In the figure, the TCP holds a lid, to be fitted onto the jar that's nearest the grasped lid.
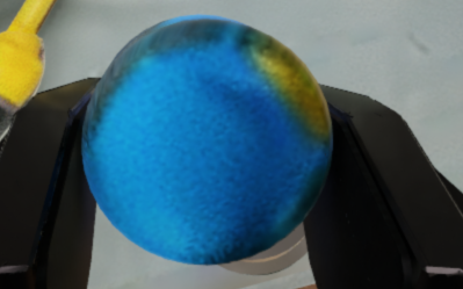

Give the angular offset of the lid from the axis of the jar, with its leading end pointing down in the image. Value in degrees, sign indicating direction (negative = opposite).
-27.9
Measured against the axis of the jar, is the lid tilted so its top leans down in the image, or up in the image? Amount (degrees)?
down, 27.9°
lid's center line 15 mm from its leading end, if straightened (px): (185,89)
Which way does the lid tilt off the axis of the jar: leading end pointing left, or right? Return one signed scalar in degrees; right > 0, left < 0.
-9.5
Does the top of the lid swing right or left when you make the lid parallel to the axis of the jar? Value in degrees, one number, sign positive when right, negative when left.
-9.5
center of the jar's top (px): (247,183)
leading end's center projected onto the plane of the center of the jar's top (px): (210,145)
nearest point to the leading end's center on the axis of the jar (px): (242,163)
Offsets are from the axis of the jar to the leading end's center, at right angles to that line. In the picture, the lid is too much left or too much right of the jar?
Too much left
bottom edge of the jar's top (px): (251,260)
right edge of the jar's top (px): (323,181)
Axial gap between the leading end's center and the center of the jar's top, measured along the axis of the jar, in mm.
Unclear when looking along the axis: probably 18 to 30 mm. A look from the side would help.
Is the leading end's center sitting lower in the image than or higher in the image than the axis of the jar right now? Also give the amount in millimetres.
higher, 7.5 mm
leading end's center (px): (198,118)
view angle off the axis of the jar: 8.9°
